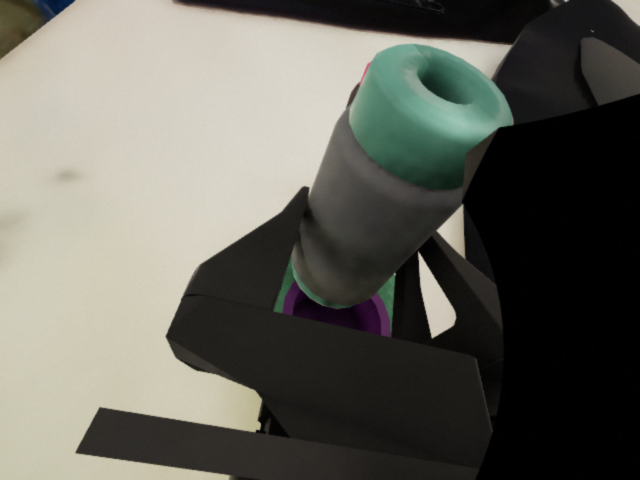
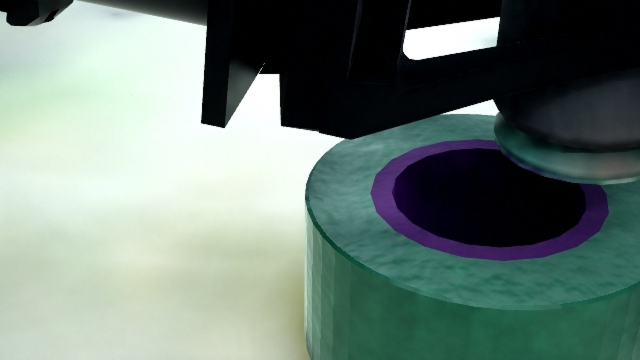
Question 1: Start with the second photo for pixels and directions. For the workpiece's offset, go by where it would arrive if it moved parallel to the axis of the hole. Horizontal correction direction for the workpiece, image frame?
left
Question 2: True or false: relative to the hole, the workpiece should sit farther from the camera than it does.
False
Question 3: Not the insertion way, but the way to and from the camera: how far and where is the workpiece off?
11.4 mm too far from the camera
